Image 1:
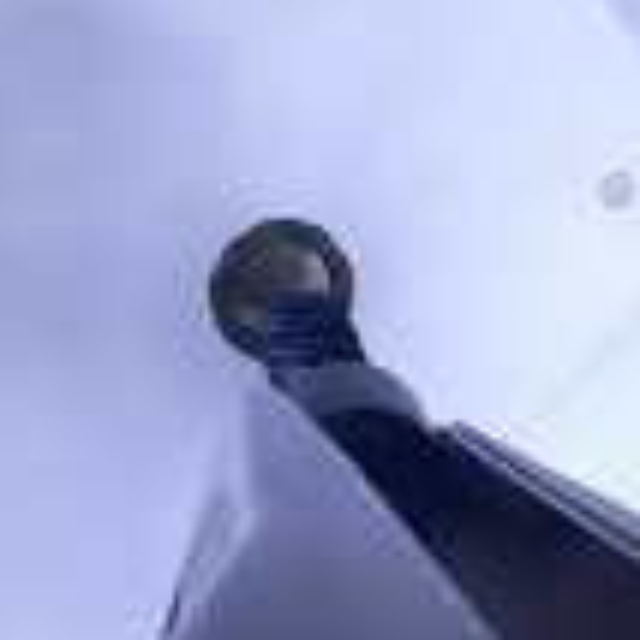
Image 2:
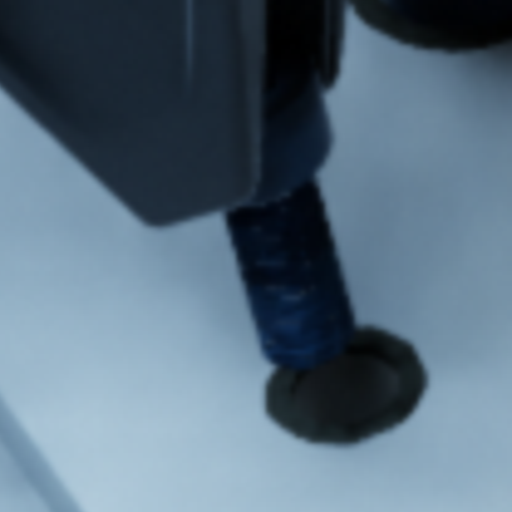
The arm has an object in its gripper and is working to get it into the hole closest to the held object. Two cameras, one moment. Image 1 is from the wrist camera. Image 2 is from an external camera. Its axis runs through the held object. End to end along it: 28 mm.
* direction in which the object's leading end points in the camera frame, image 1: [-0.16, -0.43, 0.89]
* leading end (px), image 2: (309, 339)
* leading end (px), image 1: (305, 333)
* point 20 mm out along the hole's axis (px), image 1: (336, 366)
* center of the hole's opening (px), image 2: (345, 385)

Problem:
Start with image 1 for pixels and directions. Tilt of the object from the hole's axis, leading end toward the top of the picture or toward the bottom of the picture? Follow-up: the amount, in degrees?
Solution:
4° up
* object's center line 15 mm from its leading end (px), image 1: (330, 408)
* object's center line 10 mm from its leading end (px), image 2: (284, 247)

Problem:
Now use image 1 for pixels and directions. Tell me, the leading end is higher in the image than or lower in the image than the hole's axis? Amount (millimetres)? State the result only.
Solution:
1.9 mm lower
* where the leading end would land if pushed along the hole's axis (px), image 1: (290, 312)
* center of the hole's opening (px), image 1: (282, 292)
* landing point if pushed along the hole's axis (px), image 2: (321, 390)

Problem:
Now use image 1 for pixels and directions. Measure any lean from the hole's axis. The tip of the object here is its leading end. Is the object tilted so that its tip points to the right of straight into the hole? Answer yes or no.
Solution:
yes

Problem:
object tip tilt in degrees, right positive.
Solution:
5
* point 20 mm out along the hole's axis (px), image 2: (307, 218)
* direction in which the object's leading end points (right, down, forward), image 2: [0.21, 0.76, 0.61]
